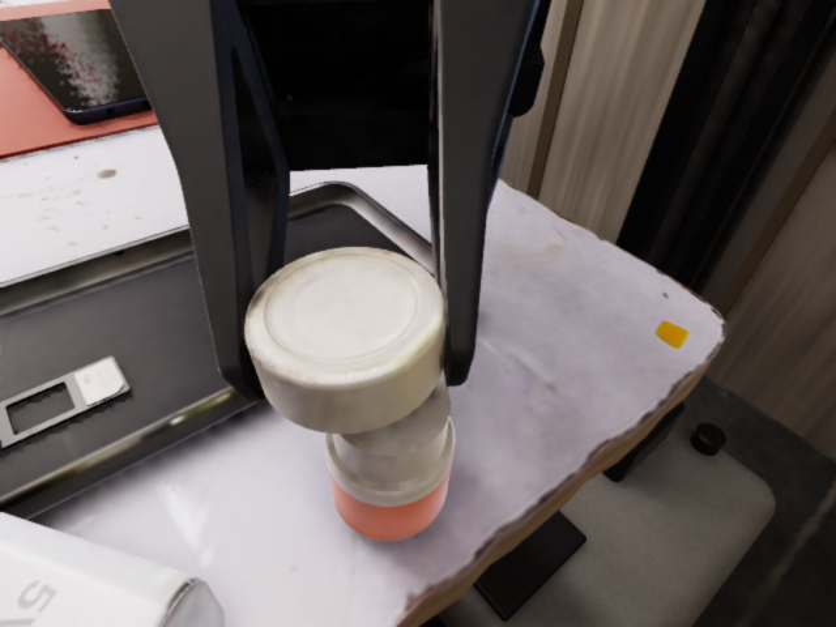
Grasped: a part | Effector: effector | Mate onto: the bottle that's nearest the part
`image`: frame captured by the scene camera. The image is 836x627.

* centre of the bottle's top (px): (390, 401)
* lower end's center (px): (353, 356)
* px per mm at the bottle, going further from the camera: 4.1
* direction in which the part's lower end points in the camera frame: [0.01, 0.74, 0.68]
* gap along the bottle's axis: 16.5 mm
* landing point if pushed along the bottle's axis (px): (356, 413)
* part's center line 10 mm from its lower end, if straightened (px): (351, 313)
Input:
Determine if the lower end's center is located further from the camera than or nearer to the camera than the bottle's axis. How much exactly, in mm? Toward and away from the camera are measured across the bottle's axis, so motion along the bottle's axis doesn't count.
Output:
nearer, 2.7 mm
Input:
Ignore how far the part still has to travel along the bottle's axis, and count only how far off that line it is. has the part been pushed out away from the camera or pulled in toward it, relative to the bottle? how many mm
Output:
pulled in toward the camera, 2.7 mm
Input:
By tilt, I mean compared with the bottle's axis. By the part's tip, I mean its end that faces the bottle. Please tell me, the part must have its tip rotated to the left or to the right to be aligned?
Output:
To the left.
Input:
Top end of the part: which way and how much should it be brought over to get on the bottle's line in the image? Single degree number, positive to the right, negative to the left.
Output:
3°
